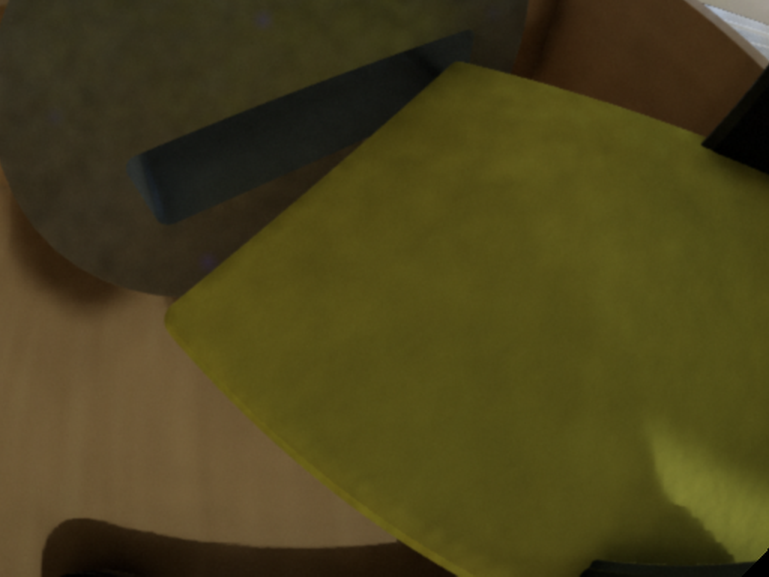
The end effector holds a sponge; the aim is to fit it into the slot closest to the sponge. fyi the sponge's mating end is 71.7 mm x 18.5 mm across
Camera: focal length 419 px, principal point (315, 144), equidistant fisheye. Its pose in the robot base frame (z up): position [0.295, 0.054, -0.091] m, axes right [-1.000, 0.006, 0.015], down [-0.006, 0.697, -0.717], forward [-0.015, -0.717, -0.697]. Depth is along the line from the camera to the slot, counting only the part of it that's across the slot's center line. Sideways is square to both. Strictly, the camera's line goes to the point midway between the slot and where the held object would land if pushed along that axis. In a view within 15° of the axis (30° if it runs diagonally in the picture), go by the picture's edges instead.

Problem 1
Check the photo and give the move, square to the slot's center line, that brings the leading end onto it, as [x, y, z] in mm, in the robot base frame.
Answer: [-3.5, -1.9, 2.3]
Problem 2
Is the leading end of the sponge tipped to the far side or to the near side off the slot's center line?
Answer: Far side
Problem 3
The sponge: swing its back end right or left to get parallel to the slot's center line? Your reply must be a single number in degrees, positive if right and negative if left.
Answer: -23
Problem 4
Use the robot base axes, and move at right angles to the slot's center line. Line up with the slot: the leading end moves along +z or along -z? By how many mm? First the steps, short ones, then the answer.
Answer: Move right ≈ 4.6 mm, along [-0.77, -0.41, 0.48]
Move to the far side ≈ -0.1 mm, along [-0.43, -0.22, -0.88]
z: 4.6 × 0.48 + -0.1 × -0.88 = 2.3 mm
=> +z, 2.3 mm
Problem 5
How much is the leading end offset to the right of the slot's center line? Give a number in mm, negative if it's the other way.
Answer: -4.6
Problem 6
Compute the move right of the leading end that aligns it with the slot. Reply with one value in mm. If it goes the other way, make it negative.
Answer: 4.6
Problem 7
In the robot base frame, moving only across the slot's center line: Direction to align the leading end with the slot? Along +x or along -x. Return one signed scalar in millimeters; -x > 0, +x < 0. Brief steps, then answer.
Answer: Move right ≈ 4.6 mm, along [-0.77, -0.41, 0.48]
Move to the far side ≈ -0.1 mm, along [-0.43, -0.22, -0.88]
x: 4.6 × -0.77 + -0.1 × -0.43 = -3.5 mm
=> 3.5
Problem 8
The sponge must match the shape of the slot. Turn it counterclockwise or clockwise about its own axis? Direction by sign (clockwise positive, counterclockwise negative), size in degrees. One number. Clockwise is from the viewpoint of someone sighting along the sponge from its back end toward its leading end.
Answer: -1
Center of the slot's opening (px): (328, 119)
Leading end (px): (351, 192)
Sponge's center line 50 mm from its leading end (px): (651, 328)
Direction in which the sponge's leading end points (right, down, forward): [-0.73, -0.31, 0.62]
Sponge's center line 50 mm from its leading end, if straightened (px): (551, 453)
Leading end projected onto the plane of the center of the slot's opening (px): (308, 135)
